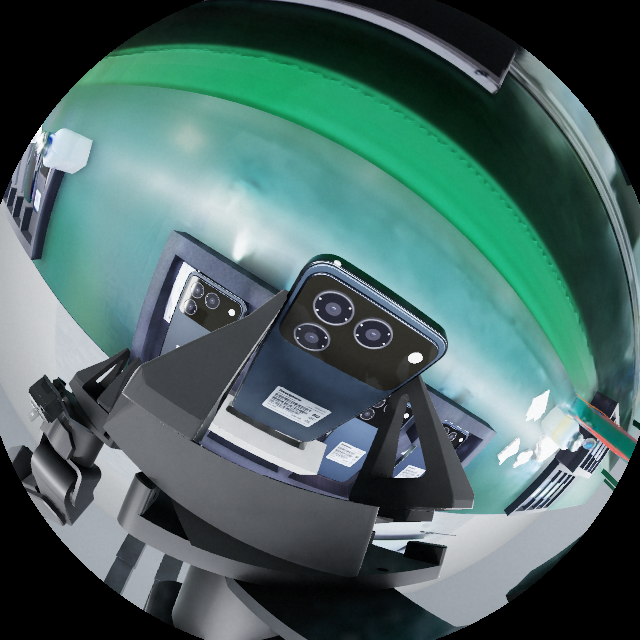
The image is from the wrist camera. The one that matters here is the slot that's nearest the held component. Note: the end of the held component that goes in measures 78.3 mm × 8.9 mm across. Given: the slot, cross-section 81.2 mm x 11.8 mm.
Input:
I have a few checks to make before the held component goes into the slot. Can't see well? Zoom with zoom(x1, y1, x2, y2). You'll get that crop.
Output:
zoom(200, 190, 490, 480)
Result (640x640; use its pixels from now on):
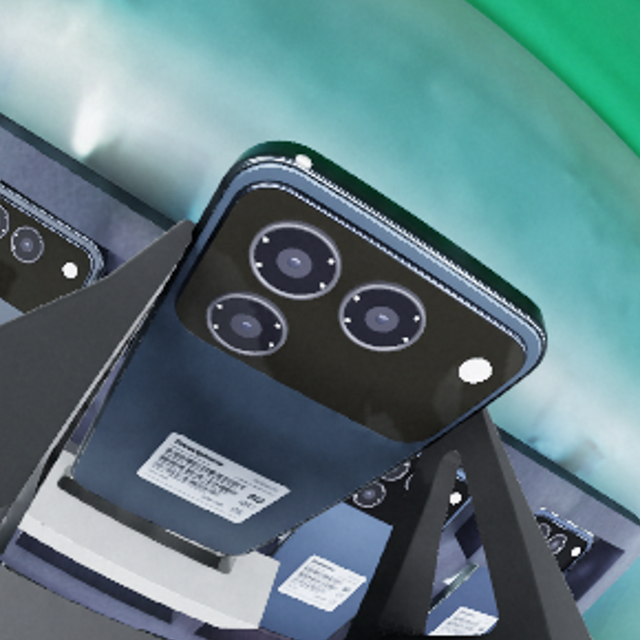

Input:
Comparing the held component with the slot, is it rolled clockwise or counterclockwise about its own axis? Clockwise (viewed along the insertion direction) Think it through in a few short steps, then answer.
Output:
Across its leading end, its midline runs from x=84, y=479 to x=227, y=547
Matched to the slot, that would run from x=85, y=477 to x=226, y=549
So it's rolled about 2° counterclockwise
So: Counterclockwise

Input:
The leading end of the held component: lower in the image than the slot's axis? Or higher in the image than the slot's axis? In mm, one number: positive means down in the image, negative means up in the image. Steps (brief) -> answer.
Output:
Leading end at x=156, y=516, slot at x=149, y=523
Gap along the axis ≈ 3.2 mm
Pushed straight in, it lands at x=154, y=517
Its miss has a component of 6.6 px up in the image
Scale that way ≈ 2.32 px/mm
Offset = 6.6 / 2.32 = 2.8 mm
So: -2.8

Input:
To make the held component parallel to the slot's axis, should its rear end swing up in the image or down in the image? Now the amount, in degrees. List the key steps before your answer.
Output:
Leading end at x=156, y=516
50 mm back along its center line: x=202, y=473
If it were straight, that would be at x=199, y=489
The difference has a component of 16.5 px up in the image
At about 2.9 px/mm, that's 16.5 / 2.9 = 5.7 mm
Its rear end leans asin(5.7 / 50) = 7° that way, so its leading end points down in the image
So: Down, 7°

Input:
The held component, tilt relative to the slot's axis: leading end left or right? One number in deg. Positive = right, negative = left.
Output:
-1

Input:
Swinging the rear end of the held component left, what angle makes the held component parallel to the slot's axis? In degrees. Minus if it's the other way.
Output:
+1
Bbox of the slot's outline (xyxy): [54, 462, 239, 576]
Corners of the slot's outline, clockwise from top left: x=68, y=462, x=239, y=552, x=230, y=576, x=54, y=485
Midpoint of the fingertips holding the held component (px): x=335, y=329
